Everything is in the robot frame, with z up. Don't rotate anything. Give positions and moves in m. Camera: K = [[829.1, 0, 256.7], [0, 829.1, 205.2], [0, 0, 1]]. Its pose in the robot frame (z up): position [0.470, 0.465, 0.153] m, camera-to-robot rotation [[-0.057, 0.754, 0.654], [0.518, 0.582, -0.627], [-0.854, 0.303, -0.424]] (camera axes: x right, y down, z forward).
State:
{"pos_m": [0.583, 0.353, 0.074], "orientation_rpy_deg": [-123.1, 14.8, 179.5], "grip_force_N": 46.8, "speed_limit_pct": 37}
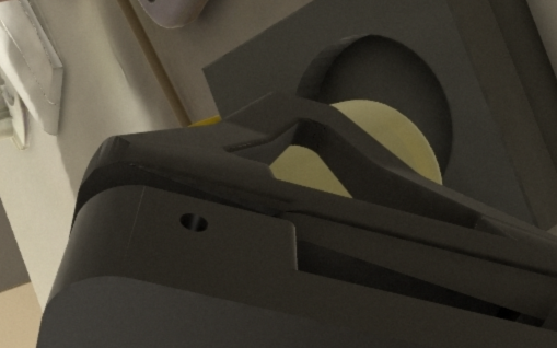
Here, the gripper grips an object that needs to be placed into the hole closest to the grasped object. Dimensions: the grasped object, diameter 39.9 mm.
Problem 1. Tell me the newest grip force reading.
46.8 N
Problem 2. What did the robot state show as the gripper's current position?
[0.583, 0.353, 0.074]
